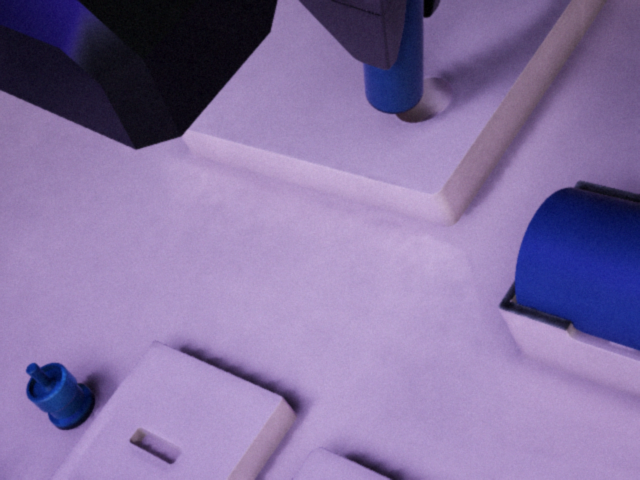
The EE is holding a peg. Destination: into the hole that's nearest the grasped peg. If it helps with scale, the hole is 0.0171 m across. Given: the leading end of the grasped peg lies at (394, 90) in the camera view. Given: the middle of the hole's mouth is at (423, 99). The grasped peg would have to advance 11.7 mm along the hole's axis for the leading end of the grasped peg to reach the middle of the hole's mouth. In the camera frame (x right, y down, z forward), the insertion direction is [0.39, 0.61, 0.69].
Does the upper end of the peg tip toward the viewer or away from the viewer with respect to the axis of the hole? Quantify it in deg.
toward, 18.1 deg
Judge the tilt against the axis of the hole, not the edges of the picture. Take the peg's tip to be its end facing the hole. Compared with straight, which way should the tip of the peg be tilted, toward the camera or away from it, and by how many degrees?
Toward the camera, 18.1°
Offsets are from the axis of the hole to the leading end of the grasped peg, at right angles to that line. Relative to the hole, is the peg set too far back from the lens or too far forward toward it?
Too far forward toward the lens, 5 mm.
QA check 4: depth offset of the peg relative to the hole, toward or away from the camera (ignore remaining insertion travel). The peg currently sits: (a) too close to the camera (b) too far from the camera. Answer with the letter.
a
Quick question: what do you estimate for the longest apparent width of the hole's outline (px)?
62 px
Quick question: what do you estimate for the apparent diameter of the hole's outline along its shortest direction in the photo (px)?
39 px
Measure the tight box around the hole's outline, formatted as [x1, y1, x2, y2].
[394, 77, 452, 122]
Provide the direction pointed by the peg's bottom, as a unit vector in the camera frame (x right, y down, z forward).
[0.08, 0.47, 0.88]
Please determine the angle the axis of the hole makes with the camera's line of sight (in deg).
49.9 deg
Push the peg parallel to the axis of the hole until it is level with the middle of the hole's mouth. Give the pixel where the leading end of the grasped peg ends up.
(409, 119)
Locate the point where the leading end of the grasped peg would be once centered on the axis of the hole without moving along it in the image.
(408, 70)
